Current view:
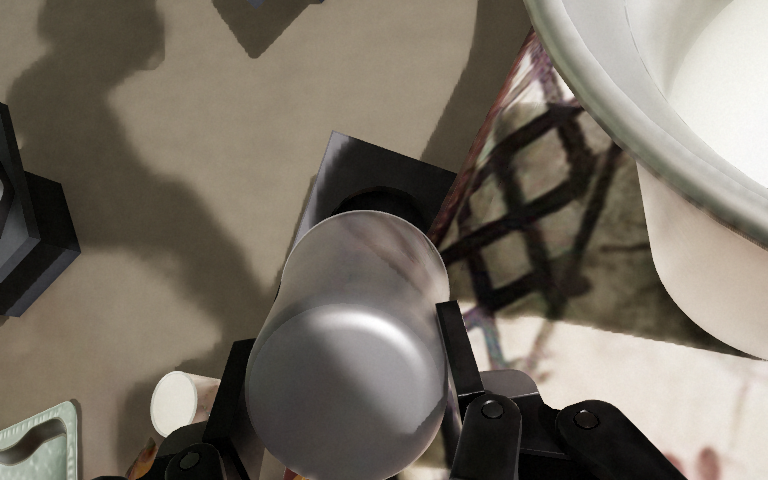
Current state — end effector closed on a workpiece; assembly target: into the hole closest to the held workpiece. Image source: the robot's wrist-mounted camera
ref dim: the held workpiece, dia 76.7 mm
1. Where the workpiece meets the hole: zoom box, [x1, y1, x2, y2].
[180, 140, 480, 440]
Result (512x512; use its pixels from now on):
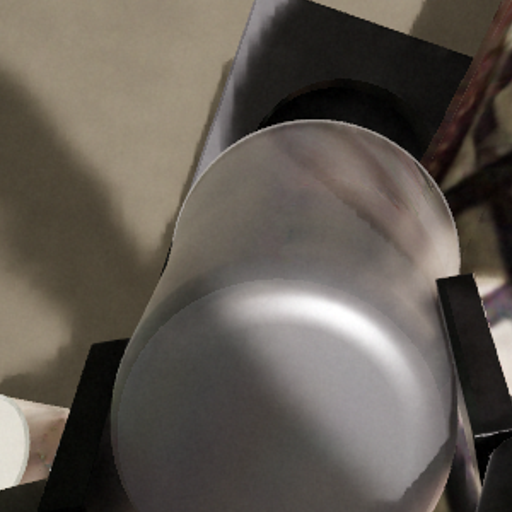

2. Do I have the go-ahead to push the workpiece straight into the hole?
Not yet. Swing the workpiece's rear end 5° to the right and 8° toward the top of the picture, pivoting on its leading end. Shift the workpiece 1.6 cm to the right and 2.2 cm toward the top of the picture. Then push it straight in.
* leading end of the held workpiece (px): (315, 262)
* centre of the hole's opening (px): (343, 177)
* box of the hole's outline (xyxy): [243, 79, 440, 276]
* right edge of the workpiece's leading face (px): (459, 264)
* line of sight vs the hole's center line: 4°
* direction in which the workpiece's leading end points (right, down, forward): [0.01, -0.14, 0.99]
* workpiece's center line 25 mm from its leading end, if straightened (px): (320, 273)
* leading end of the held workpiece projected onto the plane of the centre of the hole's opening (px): (302, 234)
